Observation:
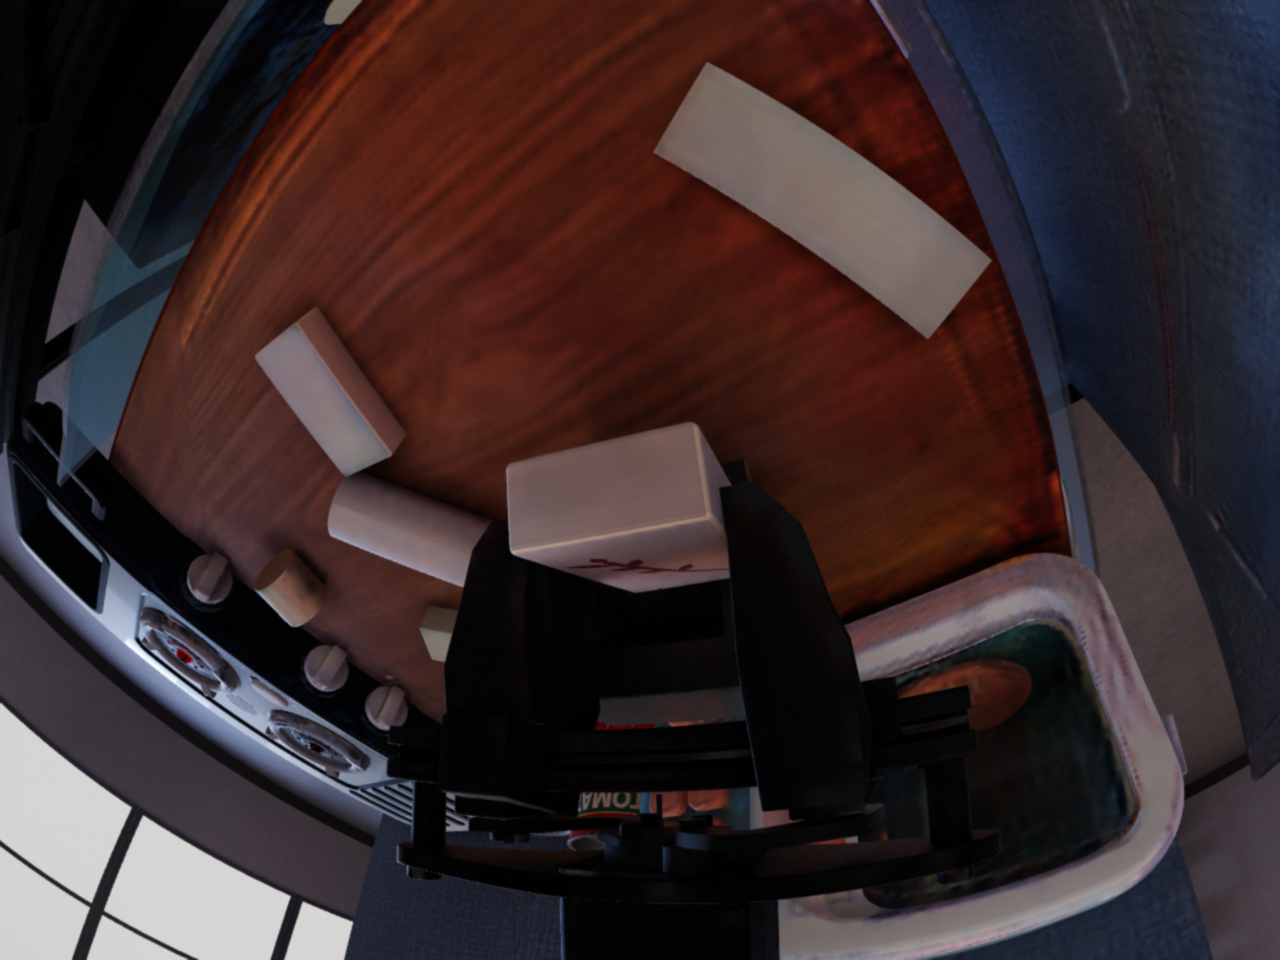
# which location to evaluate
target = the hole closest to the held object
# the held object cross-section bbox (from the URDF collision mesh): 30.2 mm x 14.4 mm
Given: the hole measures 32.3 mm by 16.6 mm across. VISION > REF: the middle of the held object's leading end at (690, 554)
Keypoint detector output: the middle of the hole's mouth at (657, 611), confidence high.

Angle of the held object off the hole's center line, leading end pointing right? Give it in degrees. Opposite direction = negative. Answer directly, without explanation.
-1

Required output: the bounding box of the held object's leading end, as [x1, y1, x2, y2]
[627, 513, 758, 593]

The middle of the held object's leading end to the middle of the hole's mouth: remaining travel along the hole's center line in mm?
6.7 mm

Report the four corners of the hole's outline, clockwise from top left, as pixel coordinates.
(597, 588), (720, 570), (725, 636), (596, 650)

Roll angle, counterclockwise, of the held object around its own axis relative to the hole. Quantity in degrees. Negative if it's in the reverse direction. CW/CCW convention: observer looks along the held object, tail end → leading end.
1

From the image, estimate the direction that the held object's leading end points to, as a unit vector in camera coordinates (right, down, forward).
[0.30, 0.27, 0.91]

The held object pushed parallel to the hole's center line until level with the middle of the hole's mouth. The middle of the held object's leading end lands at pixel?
(697, 564)

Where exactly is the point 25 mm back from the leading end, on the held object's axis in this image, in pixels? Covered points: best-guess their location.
(663, 535)

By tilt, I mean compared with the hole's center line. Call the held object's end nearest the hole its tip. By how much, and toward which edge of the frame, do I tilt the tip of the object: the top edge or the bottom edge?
14° toward the bottom edge

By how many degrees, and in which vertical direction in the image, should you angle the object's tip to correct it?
14° down

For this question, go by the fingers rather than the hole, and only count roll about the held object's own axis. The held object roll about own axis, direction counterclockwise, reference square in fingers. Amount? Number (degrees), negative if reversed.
1

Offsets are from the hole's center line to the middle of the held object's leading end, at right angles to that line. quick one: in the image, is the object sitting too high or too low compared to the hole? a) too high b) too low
a

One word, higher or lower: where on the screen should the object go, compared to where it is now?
lower
